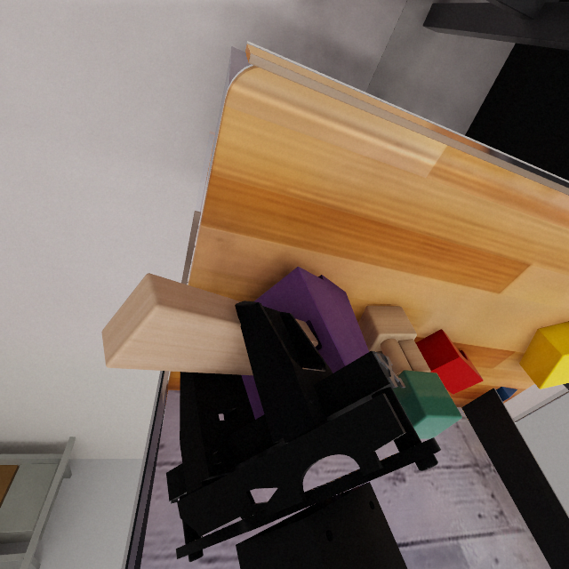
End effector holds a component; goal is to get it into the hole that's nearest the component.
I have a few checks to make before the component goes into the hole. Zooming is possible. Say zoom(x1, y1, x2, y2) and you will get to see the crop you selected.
zoom(80, 200, 350, 470)
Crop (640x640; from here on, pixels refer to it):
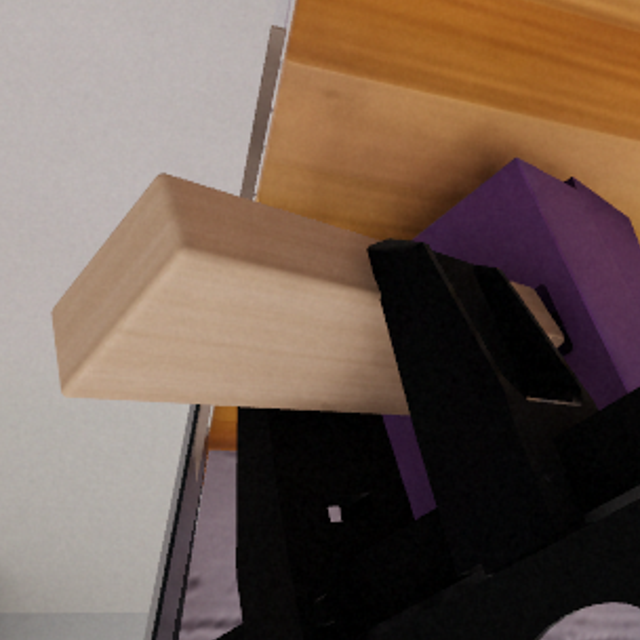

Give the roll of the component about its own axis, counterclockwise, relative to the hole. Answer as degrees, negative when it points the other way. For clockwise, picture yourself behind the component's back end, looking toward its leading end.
9

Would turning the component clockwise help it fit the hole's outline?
Yes.

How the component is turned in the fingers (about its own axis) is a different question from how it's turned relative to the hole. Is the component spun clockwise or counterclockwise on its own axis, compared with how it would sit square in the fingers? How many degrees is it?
8° counterclockwise

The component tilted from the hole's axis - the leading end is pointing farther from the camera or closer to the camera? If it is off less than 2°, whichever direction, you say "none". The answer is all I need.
none

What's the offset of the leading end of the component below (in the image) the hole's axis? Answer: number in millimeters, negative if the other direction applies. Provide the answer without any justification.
1

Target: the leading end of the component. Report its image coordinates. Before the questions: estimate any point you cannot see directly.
(505, 353)

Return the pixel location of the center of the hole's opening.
(506, 349)

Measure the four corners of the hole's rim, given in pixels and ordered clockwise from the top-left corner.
(446, 350), (544, 282), (574, 349), (469, 416)

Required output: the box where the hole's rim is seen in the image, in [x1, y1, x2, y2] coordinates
[446, 282, 574, 416]

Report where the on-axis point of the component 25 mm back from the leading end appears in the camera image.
(432, 340)

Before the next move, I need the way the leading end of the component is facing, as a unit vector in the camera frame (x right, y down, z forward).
[0.59, 0.26, 0.76]

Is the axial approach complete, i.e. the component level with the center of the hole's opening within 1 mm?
Yes

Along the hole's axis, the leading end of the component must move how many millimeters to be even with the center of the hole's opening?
1 mm

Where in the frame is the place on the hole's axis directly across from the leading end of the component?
(505, 349)

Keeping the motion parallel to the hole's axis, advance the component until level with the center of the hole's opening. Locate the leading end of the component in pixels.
(506, 353)

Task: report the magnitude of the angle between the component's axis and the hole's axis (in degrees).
0
